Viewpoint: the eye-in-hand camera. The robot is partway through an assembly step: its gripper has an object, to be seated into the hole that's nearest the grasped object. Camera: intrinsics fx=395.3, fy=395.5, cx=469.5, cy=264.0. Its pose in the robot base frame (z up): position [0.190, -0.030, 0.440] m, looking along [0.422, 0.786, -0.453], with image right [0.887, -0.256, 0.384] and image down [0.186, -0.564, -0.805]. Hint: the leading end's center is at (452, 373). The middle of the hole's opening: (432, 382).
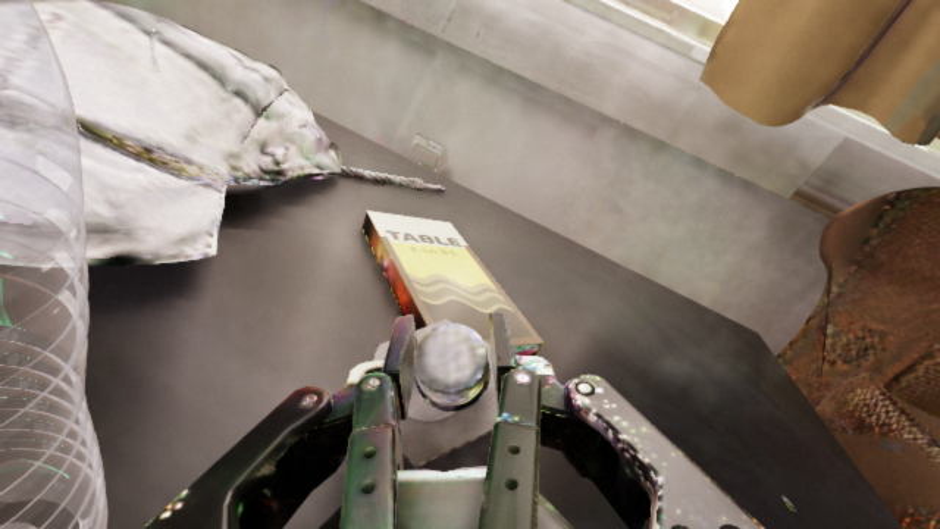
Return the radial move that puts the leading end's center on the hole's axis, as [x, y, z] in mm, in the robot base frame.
[-8.3, 4.0, -4.1]

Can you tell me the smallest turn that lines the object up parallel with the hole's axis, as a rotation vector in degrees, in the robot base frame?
[-7, 0, -4]
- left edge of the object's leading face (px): (415, 383)
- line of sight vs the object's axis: 22°
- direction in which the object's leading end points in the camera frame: [0.03, 0.61, 0.79]
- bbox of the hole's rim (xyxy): [393, 348, 471, 421]

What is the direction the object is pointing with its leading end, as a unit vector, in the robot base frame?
[0.48, 0.27, -0.84]

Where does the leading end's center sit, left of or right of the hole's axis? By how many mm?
right, 9.3 mm

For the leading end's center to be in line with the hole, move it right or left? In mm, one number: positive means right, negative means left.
-9.3

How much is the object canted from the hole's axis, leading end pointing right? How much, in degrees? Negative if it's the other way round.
0

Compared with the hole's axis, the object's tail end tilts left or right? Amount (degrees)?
0°

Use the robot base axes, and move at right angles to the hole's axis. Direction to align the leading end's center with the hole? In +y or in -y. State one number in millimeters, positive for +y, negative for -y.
4.0
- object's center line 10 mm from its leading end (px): (451, 364)
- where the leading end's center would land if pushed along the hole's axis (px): (454, 384)

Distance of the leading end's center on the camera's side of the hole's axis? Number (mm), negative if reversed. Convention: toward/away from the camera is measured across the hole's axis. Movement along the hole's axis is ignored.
3.8

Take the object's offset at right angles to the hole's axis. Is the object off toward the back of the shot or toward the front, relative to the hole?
Toward the front

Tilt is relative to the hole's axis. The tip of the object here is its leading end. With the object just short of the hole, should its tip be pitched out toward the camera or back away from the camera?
Out toward the camera

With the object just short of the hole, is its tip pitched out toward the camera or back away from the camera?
Back away from the camera
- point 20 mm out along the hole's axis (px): (426, 358)
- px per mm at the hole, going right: 2.3
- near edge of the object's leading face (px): (462, 411)

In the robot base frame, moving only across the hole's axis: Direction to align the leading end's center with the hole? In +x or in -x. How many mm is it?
-x, 8.3 mm
